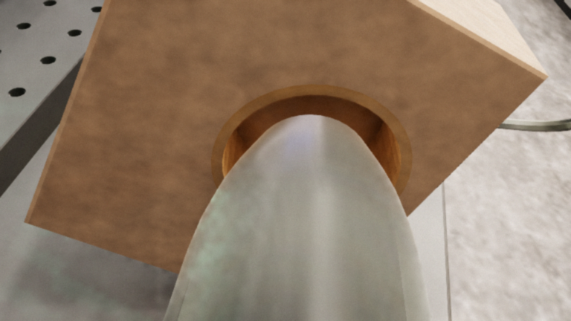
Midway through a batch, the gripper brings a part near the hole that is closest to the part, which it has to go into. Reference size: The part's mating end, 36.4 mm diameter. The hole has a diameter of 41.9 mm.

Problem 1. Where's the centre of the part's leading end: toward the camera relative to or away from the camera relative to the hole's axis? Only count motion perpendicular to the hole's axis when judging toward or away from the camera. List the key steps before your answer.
Leading end at (311, 162), hole at (311, 169)
Gap along the axis ≈ 6.6 mm
Pushed straight in, it lands at (310, 143)
Its miss has a component of 26.5 px toward the camera
Scale that way ≈ 3.34 px/mm
Offset = 26.5 / 3.34 = 7.9 mm
=> toward
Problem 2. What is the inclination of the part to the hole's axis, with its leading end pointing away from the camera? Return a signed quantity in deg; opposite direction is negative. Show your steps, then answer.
If it were straight, the part would be seen about 40° from end-on
It's seen about 34° from end-on
Its back end leans 40 - 34 = 6° toward the camera, so its leading end points away from the camera
=> 6
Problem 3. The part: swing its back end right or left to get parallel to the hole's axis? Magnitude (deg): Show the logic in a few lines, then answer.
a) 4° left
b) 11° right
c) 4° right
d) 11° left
Leading end at (311, 162)
30 mm back along its center line: (303, 258)
If it were straight, that would be at (316, 272)
The difference has a component of 11.3 px left
At about 5.77 px/mm, that's 11.3 / 5.77 = 2.0 mm
Its back end leans asin(2.0 / 30) = 4° that way, so its leading end points right
=> c
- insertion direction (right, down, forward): [0.01, -0.64, 0.77]
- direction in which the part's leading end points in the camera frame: [0.08, -0.55, 0.83]
